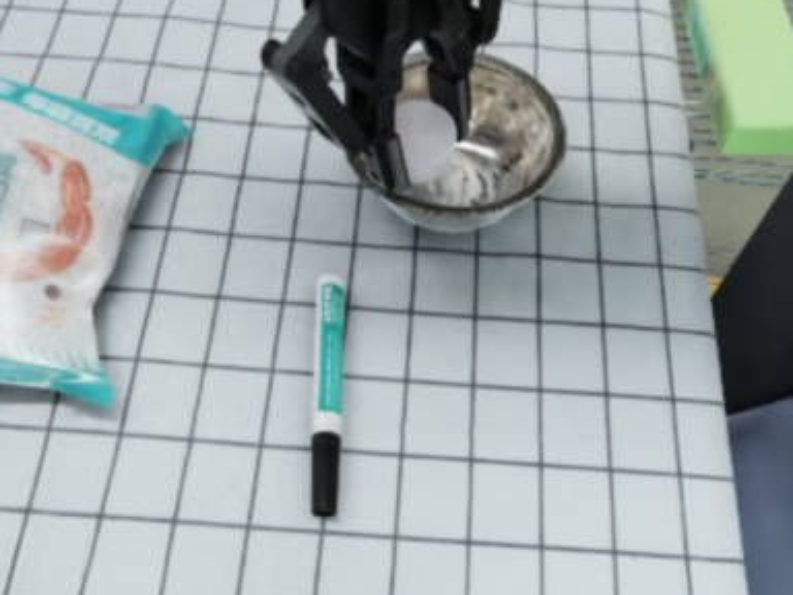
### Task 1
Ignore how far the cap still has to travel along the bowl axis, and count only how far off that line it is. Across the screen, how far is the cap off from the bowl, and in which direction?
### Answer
20 mm to the left

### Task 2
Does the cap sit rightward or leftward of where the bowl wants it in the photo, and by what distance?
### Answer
Leftward, 20 mm

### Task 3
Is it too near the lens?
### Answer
Yes

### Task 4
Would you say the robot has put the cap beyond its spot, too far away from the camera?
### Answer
No

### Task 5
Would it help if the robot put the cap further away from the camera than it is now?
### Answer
Yes

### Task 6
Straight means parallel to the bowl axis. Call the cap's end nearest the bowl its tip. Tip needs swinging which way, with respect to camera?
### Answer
Toward the camera.

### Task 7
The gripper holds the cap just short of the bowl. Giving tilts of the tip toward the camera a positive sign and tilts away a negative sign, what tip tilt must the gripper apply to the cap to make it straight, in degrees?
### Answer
+12°
